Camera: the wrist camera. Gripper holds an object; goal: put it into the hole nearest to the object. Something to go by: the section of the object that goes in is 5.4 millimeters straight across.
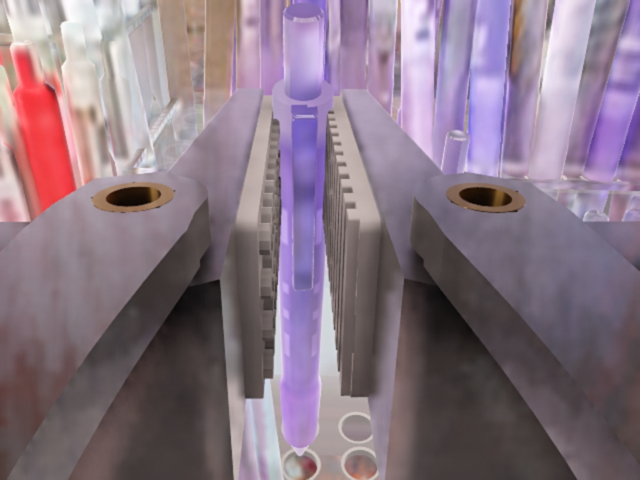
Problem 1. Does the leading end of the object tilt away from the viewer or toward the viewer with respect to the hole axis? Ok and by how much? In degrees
11.2° away

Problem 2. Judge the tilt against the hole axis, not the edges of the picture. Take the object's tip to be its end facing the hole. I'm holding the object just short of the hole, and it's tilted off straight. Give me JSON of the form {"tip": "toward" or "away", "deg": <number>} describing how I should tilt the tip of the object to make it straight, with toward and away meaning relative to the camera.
{"tip": "toward", "deg": 11.2}

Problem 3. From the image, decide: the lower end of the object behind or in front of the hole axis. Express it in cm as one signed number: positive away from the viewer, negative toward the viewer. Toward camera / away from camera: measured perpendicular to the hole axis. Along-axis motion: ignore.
-0.31

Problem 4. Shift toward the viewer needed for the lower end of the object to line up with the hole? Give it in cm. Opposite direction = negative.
-0.31

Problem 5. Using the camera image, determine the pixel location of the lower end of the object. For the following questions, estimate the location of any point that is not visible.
(299, 454)

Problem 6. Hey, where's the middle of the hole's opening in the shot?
(300, 464)

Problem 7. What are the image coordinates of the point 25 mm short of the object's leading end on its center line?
(300, 417)

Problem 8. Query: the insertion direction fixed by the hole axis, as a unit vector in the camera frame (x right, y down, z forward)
[-0.02, 0.83, 0.56]

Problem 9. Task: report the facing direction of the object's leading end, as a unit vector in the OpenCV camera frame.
[-0.03, 0.70, 0.71]

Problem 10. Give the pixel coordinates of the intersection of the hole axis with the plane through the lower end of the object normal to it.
(300, 445)

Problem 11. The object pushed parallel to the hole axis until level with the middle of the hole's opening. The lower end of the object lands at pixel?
(299, 473)
